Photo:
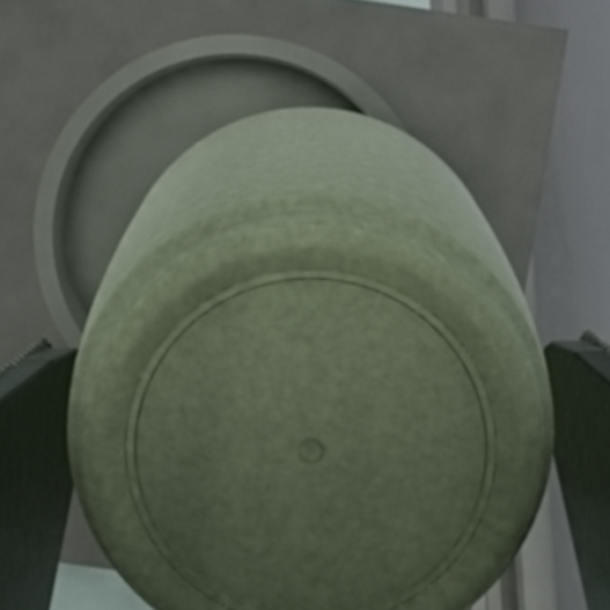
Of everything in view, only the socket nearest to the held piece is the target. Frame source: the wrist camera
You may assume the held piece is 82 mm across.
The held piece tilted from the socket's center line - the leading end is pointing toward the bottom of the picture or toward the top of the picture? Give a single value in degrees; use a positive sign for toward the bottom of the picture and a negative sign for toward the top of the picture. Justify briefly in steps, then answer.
Leading end at (308, 299)
50 mm back along its center line: (309, 355)
If it were straight, that would be at (310, 347)
The difference has a component of 8.7 px toward the bottom of the picture
At about 6.06 px/mm, that's 8.7 / 6.06 = 1.4 mm
Its back end leans asin(1.4 / 50) = 2° that way, so its leading end points toward the top of the picture
So: -2

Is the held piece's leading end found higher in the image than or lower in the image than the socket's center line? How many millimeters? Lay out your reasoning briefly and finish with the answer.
Leading end at (308, 299), socket at (235, 238)
Gap along the axis ≈ 11.9 mm
Pushed straight in, it lands at (308, 291)
Its miss has a component of 52.8 px toward the bottom of the picture
Scale that way ≈ 4.38 px/mm
Offset = 52.8 / 4.38 = 12.1 mm
So: lower, 12.1 mm

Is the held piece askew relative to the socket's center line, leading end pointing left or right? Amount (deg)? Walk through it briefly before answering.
Leading end at (308, 299)
50 mm back along its center line: (309, 355)
If it were straight, that would be at (310, 347)
The difference has a component of 1.1 px left
At about 6.15 px/mm, that's 1.1 / 6.15 = 0.2 mm
Its back end leans asin(0.2 / 50) = 0° that way
So: 0 degrees
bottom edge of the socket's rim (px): (236, 417)
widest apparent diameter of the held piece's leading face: 381 px
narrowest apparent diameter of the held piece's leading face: 373 px
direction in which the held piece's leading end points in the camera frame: [0.00, -0.12, 0.99]
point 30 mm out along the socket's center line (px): (224, 252)
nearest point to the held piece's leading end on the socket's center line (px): (231, 243)
